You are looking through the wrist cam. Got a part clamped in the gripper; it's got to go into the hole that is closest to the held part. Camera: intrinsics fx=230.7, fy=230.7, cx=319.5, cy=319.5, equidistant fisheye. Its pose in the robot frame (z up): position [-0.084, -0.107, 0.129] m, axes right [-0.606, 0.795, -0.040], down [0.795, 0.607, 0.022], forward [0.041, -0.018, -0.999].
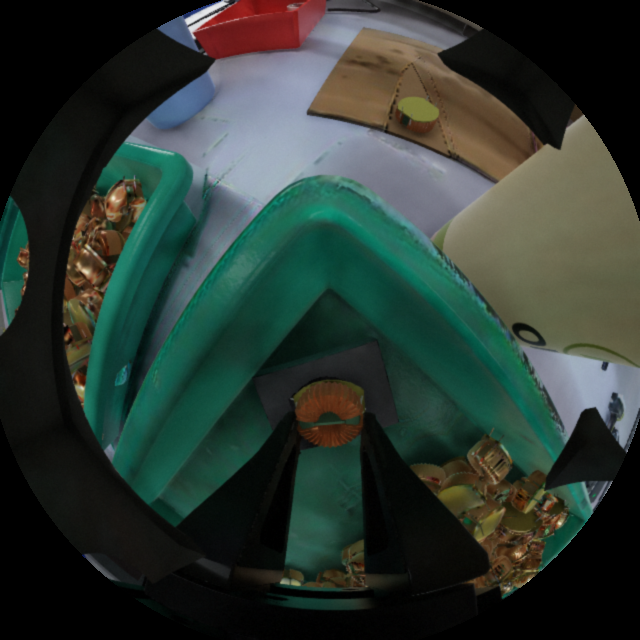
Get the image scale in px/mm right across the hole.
2.0
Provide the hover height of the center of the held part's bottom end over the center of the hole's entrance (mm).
4
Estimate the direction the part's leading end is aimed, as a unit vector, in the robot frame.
[-0.14, -0.07, -0.99]
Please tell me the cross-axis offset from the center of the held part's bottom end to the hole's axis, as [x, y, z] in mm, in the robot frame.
[2.3, 0.6, 0.0]
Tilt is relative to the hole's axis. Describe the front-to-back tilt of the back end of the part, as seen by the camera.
Leaning away from the camera
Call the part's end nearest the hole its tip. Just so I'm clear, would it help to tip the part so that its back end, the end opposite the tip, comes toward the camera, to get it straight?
Yes
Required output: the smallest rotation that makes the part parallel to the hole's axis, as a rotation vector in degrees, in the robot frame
[4, -8, 0]
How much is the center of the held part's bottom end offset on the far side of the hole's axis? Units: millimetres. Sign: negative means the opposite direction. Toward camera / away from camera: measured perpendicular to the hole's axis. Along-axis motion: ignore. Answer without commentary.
-2
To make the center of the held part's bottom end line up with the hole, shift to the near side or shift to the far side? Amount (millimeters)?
2 mm to the far side
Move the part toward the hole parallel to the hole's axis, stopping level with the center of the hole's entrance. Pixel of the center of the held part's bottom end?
(329, 402)
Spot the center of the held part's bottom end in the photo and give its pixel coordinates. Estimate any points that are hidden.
(329, 405)
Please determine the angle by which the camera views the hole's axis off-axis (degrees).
22.6
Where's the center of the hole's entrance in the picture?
(327, 406)
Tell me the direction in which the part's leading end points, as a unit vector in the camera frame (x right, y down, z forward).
[0.07, -0.18, 0.98]
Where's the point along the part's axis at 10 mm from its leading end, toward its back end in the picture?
(328, 417)
